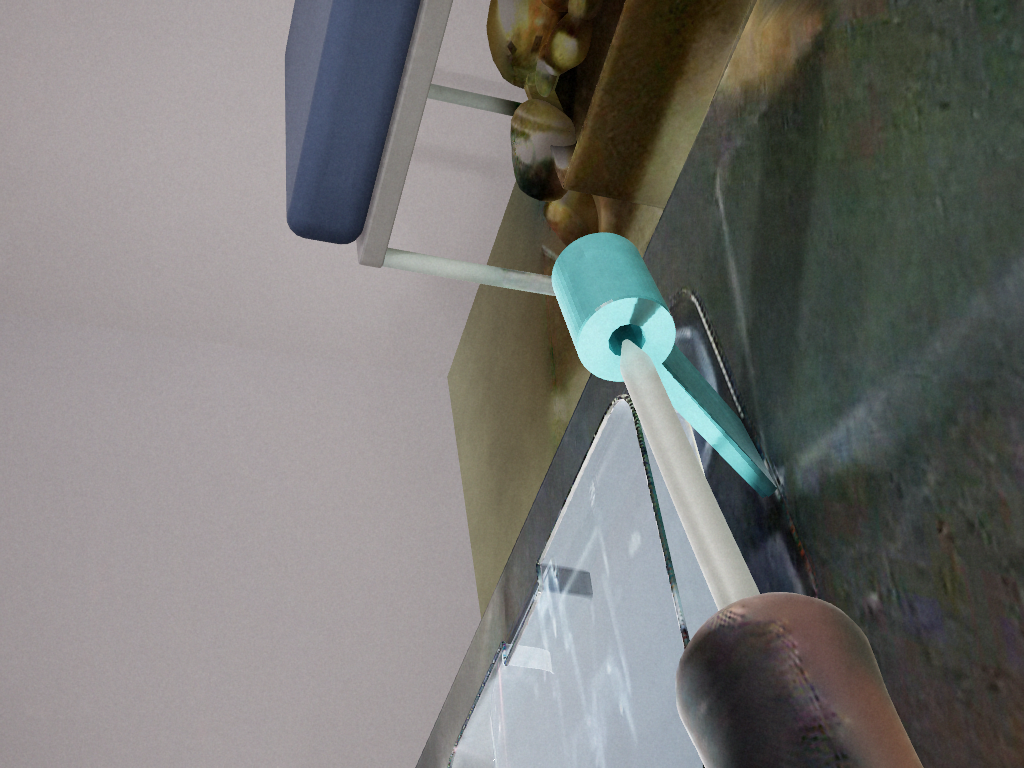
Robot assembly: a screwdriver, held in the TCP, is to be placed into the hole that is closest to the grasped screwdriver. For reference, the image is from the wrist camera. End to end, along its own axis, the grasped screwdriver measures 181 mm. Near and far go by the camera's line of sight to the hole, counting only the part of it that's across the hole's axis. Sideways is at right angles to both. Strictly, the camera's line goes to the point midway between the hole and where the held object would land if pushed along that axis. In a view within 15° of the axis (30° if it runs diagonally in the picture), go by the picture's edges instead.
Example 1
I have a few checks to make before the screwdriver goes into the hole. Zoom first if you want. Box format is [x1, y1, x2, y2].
[550, 290, 730, 470]
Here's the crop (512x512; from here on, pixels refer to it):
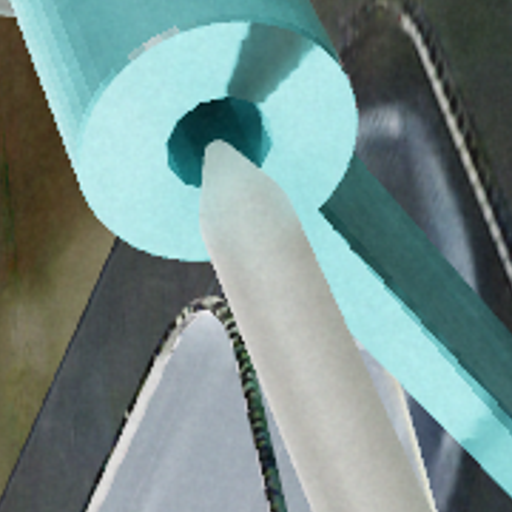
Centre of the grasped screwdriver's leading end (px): [217, 151]
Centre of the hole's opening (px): [219, 143]
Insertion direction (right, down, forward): [-0.16, -0.57, 0.81]
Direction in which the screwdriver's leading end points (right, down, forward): [-0.12, -0.51, 0.85]
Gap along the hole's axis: 1 mm
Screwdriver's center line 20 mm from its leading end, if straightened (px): [304, 346]
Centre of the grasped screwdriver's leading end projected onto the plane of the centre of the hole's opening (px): [213, 142]
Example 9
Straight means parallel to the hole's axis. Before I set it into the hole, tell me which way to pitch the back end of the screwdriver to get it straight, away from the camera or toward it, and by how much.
Away from the camera by 5°
